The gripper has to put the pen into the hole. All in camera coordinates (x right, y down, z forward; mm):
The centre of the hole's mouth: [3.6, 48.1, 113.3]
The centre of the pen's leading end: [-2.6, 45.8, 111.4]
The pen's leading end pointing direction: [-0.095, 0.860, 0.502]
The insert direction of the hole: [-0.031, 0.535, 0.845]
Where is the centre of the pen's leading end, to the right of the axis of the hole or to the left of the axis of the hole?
Left
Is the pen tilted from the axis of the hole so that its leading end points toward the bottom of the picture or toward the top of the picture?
Down
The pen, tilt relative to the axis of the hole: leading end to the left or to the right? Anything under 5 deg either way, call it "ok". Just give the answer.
ok
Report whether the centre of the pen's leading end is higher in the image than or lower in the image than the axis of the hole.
Higher
